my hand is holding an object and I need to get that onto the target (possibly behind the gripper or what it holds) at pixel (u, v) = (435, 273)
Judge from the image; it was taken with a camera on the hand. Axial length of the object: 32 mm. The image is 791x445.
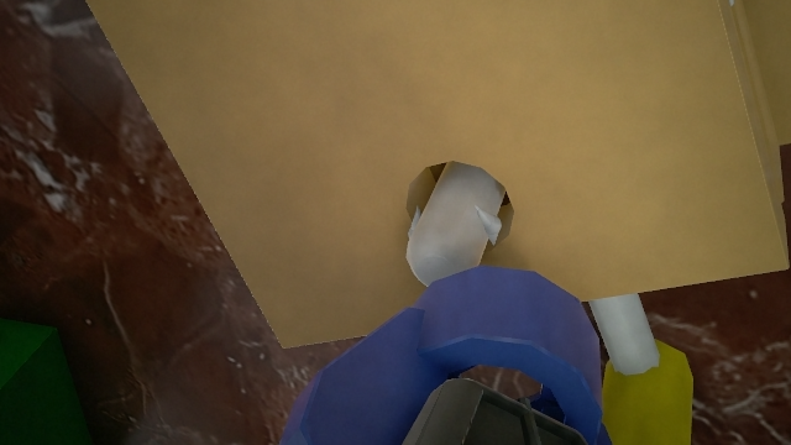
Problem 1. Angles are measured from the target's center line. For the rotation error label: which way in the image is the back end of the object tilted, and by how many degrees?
Right, 7°
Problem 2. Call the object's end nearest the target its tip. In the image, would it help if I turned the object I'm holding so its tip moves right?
Yes
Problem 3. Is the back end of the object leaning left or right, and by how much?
Right, 7°
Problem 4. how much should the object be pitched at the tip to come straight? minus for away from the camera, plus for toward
+4°
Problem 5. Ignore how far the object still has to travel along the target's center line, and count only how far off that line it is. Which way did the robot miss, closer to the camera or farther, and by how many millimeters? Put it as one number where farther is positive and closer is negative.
-2.7 mm
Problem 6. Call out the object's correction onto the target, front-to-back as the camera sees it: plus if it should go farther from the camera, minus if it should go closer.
+2.7 mm
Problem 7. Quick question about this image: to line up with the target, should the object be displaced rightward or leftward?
It should be displaced leftward.
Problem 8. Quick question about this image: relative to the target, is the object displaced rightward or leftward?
It's displaced rightward.
